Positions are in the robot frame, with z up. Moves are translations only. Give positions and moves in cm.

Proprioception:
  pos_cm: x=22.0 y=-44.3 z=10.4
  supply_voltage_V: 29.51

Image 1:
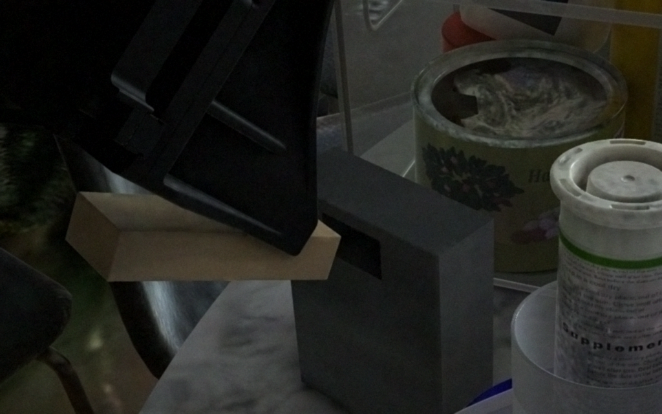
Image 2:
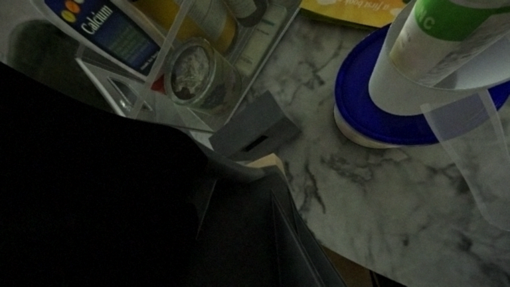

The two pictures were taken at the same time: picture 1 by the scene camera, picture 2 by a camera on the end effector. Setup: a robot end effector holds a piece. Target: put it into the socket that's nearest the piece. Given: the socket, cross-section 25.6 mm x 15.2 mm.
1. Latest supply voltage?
29.51 V

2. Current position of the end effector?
x=22.0 y=-44.3 z=10.4
